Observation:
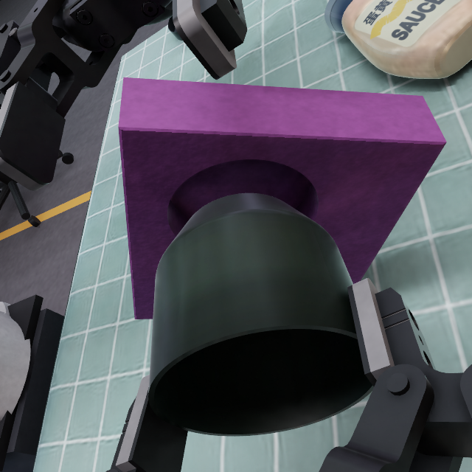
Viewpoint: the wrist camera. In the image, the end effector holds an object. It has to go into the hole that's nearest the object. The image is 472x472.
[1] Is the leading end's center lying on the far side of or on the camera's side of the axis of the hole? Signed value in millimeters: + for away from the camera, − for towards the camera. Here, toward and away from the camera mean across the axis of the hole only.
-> -7

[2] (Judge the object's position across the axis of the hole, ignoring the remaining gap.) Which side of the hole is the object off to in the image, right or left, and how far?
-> Left, 2 mm

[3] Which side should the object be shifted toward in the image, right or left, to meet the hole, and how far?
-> Right, 2 mm

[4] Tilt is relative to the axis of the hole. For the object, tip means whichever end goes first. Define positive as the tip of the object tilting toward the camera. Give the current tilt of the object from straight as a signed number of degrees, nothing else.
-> -5

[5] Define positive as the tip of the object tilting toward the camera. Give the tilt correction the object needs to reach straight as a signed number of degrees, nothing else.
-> 5

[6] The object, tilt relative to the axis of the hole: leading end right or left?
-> left

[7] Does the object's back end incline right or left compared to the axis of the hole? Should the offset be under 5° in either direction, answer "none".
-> none

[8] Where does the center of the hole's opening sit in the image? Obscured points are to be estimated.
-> (243, 214)

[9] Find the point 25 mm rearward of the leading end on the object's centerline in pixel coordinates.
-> (249, 283)

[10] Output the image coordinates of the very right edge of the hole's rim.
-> (318, 206)

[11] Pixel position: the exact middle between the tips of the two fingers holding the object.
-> (261, 342)

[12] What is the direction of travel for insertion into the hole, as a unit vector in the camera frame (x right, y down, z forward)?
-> [-0.08, -0.79, 0.60]

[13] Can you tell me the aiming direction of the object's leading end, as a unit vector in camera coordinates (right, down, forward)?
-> [-0.11, -0.73, 0.68]

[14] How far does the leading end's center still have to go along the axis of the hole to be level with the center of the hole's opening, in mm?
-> 18 mm

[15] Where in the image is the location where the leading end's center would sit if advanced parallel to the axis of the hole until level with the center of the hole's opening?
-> (238, 205)

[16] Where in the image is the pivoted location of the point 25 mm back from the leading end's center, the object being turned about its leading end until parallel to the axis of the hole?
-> (247, 287)
